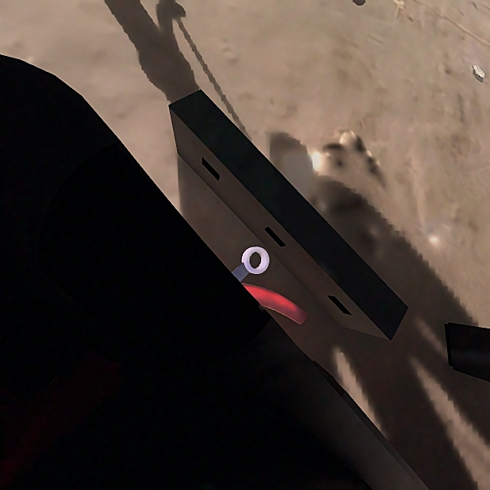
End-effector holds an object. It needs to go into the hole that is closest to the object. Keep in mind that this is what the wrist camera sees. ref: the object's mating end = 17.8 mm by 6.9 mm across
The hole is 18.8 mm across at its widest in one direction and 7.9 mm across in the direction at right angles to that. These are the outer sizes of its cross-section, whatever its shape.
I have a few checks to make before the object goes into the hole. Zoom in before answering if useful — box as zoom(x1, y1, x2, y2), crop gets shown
zoom(210, 200, 310, 300)
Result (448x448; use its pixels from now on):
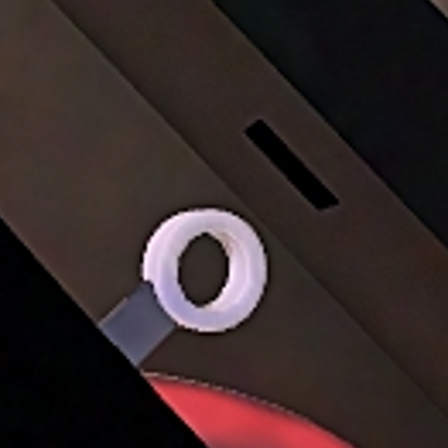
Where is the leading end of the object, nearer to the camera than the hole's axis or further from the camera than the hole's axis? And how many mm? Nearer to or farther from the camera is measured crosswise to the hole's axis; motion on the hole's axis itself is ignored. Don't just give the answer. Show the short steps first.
Leading end at [245, 229], hole at [290, 166]
Gap along the axis ≈ 14.4 mm
Pushed straight in, it lands at [304, 169]
Its miss has a component of 7.8 px nearer to the camera
Scale that way ≈ 2.89 px/mm
Offset = 7.8 / 2.89 = 2.7 mm
Answer: Nearer, 2.7 mm
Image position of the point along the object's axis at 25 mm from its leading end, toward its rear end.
[126, 343]
